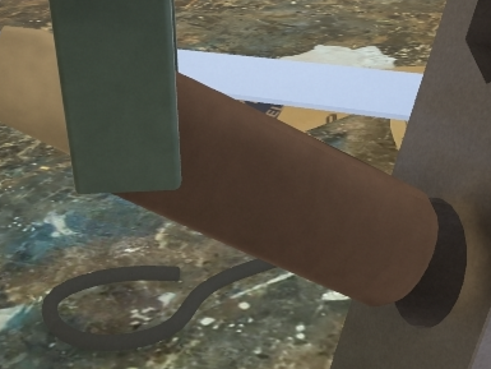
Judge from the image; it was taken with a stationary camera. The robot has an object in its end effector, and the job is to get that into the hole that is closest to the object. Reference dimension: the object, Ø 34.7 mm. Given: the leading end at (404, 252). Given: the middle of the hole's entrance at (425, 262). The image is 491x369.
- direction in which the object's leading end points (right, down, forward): [0.87, 0.39, 0.30]

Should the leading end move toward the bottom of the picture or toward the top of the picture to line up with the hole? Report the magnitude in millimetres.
down, 2.0 mm

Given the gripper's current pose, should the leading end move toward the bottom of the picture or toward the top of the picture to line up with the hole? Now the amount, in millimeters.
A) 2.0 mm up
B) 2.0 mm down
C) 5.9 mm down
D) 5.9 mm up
B
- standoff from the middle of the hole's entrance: 7.1 mm

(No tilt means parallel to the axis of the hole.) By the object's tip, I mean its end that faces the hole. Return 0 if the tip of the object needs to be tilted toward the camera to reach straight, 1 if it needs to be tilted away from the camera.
1

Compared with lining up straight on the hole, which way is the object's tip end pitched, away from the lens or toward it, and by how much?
Toward the lens, 3°
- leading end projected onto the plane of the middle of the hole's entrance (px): (425, 255)
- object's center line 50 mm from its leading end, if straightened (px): (236, 229)
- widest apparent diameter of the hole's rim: 132 px
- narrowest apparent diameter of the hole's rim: 76 px
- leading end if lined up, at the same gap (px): (403, 259)
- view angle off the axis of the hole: 56°

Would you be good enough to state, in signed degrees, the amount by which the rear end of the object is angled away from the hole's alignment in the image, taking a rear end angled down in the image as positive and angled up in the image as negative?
-15°
